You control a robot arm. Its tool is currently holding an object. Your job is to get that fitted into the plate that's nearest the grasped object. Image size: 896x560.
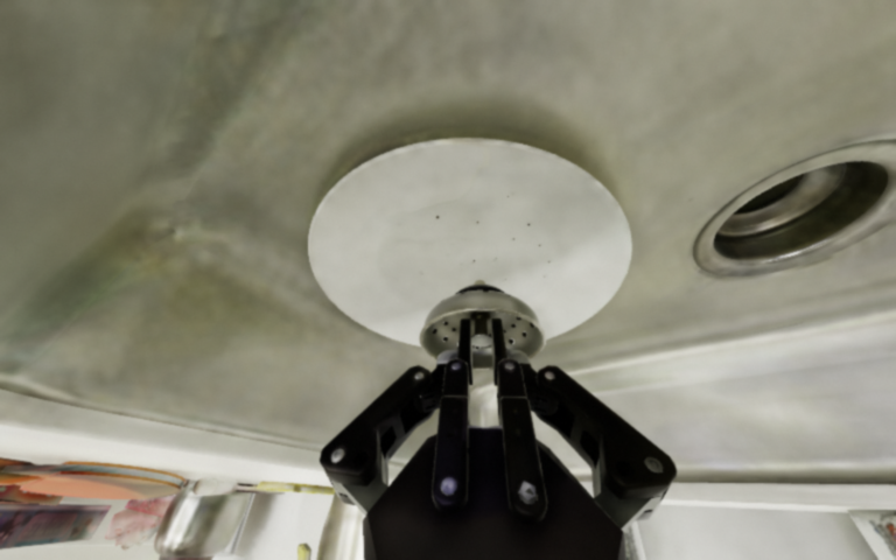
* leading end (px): x=479, y=281
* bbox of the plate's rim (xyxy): [325, 152, 624, 348]
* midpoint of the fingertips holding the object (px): x=481, y=329
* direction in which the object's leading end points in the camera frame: [0.05, -0.77, 0.64]
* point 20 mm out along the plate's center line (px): x=468, y=309
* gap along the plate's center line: 2.4 mm
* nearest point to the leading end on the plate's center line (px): x=468, y=290
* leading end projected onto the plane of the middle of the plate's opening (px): x=479, y=279
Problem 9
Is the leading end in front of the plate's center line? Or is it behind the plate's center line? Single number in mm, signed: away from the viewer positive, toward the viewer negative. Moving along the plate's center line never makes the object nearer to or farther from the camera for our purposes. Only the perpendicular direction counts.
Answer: -10.8
